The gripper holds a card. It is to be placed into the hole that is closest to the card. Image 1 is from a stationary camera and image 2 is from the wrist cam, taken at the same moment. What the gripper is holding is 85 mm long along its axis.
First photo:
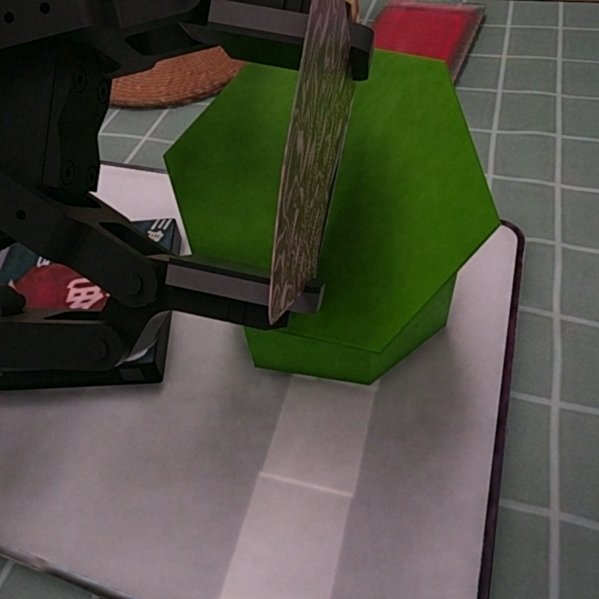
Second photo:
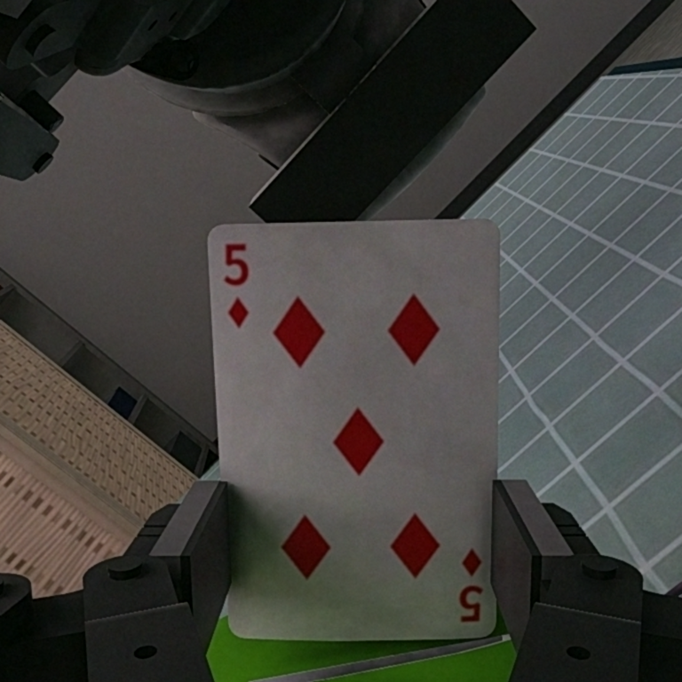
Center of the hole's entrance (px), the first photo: (327, 188)
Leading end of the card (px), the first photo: (332, 185)
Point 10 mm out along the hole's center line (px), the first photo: (326, 179)
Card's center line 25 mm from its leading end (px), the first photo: (325, 176)
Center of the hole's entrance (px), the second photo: (365, 666)
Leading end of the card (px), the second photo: (361, 638)
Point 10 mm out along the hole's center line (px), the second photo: (356, 622)
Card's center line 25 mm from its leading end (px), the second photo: (359, 525)
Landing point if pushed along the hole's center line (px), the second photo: (366, 661)
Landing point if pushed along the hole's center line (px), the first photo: (332, 189)
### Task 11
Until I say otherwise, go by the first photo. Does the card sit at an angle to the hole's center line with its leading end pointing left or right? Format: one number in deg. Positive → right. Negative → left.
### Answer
3
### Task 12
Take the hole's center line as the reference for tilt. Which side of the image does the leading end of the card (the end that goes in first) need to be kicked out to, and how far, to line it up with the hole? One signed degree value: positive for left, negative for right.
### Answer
3°
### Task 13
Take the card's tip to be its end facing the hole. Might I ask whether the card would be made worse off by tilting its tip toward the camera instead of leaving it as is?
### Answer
No
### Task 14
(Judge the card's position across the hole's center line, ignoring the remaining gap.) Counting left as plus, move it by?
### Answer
1.5 mm
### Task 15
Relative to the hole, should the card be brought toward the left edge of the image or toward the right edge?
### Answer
It should be brought toward the left edge.
